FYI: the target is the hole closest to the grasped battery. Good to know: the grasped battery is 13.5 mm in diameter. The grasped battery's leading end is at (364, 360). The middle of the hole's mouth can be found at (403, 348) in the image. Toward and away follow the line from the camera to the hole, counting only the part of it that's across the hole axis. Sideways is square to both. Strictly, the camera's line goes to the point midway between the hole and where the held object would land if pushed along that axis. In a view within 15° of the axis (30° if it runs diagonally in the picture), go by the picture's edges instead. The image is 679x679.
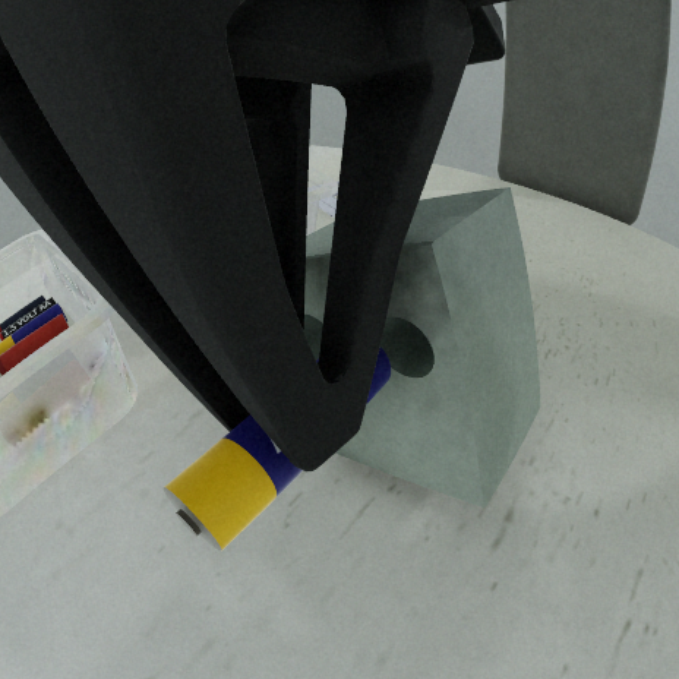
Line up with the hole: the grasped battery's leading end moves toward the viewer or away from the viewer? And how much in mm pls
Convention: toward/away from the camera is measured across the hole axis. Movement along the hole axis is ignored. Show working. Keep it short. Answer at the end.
Leading end at (364, 360), hole at (403, 348)
Gap along the axis ≈ 3.4 mm
Pushed straight in, it lands at (374, 351)
Its miss has a component of 23.5 px away from the viewer
Scale that way ≈ 2.96 px/mm
Offset = 23.5 / 2.96 = 7.9 mm
So: toward, 7.9 mm
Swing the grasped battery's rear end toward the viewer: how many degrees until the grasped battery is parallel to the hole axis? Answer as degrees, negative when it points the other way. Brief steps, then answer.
If it were straight, the grasped battery would be seen about 54° from end-on
It's seen about 48° from end-on
Its rear end leans 54 - 48 = 6° toward the viewer, so its leading end points away from the viewer
So: -6
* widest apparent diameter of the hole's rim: 72 px
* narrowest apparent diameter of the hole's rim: 47 px
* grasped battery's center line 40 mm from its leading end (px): (228, 486)
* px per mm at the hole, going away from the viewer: 3.2
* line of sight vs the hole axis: 49°
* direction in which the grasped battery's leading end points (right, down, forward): [0.62, -0.53, 0.57]
